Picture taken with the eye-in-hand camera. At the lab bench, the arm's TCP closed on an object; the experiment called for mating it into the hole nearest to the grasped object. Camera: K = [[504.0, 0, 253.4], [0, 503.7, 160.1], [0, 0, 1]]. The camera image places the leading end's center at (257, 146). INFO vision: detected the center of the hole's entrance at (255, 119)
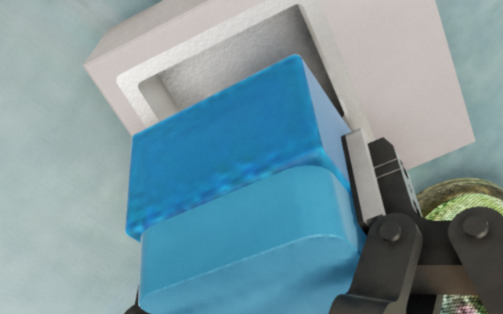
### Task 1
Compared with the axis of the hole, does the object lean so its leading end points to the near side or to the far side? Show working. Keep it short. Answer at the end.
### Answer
Leading end at (257, 146)
50 mm back along its center line: (274, 275)
If it were straight, that would be at (270, 232)
The difference has a component of 52.3 px to the far side
At about 2.74 px/mm, that's 52.3 / 2.74 = 19.1 mm
Its back end leans asin(19.1 / 50) = 22° that way, so its leading end points to the near side
So: near side
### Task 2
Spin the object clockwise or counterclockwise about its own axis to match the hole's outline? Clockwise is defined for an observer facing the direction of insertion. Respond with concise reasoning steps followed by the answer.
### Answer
Across its leading end, its midline runs from (185, 178) to (338, 110)
Matched to the hole, that would run from (180, 173) to (341, 116)
So it's rolled about 6° counterclockwise
So: clockwise
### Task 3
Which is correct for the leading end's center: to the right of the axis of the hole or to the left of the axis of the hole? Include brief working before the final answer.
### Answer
Leading end at (257, 146), hole at (255, 119)
Gap along the axis ≈ 21.3 mm
Pushed straight in, it lands at (253, 121)
Its miss has a component of 2.9 px left
Scale that way ≈ 2.55 px/mm
Offset = 2.9 / 2.55 = 1.1 mm
So: left
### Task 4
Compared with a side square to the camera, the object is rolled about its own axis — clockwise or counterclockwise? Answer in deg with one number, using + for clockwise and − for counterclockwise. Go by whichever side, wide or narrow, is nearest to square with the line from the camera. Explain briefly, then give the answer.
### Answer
Across its leading end, its midline runs from (185, 178) to (338, 110)
Square to the camera, that would run from (169, 158) to (344, 134)
So it's rolled about 25° counterclockwise
So: -25
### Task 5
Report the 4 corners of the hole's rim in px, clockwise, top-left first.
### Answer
(135, 84), (301, 1), (364, 151), (219, 214)
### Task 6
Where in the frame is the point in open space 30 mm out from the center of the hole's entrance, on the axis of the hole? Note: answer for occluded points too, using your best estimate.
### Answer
(262, 156)
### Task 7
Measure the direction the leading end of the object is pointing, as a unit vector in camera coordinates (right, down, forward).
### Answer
[-0.10, -0.78, 0.61]
